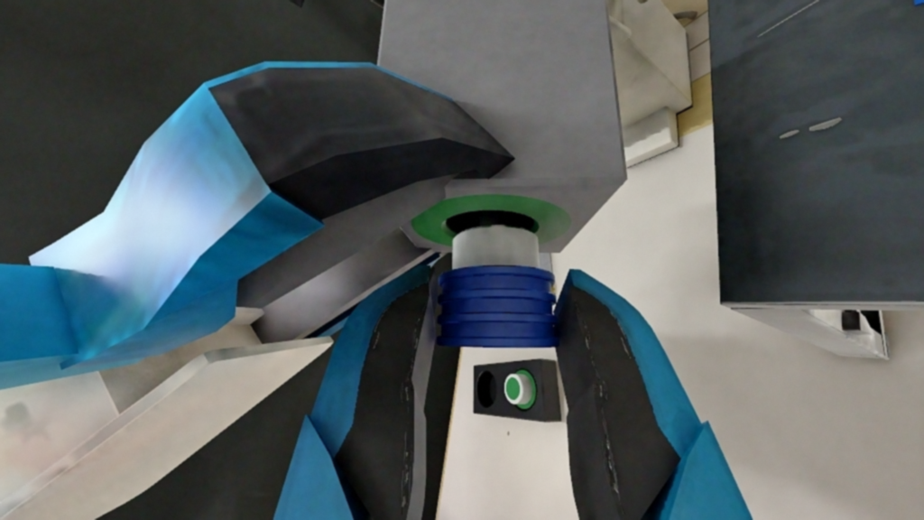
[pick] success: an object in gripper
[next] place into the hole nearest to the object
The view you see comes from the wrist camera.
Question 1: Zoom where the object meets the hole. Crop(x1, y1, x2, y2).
crop(400, 180, 600, 380)
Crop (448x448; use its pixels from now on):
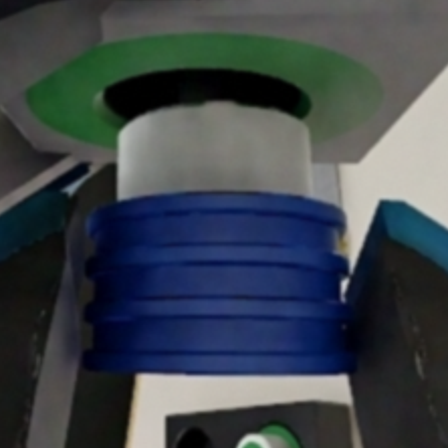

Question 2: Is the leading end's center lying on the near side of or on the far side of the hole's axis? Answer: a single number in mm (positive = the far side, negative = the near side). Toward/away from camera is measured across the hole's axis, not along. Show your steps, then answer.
Leading end at [212, 133], hole at [199, 109]
Gap along the axis ≈ 3.2 mm
Pushed straight in, it lands at [212, 115]
Its miss has a component of 6.3 px to the far side
Scale that way ≈ 1.95 px/mm
Offset = 6.3 / 1.95 = 3.2 mm
So: 3.2

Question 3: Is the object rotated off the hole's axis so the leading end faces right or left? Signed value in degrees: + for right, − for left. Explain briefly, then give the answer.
Leading end at [212, 133]
30 mm back along its center line: [215, 311]
If it were straight, that would be at [213, 312]
The difference has a component of 1.7 px right
At about 6.28 px/mm, that's 1.7 / 6.28 = 0.3 mm
Its rear end leans asin(0.3 / 30) = 1° that way, so its leading end points left
So: -1

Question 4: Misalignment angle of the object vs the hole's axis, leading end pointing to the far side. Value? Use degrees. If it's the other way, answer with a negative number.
1

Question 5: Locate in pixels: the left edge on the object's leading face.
[119, 135]

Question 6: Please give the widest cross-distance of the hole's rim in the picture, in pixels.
208

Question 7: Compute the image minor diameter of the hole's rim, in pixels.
71

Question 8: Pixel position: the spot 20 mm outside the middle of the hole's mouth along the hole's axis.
[199, 227]

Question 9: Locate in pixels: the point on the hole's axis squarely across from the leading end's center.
[199, 127]
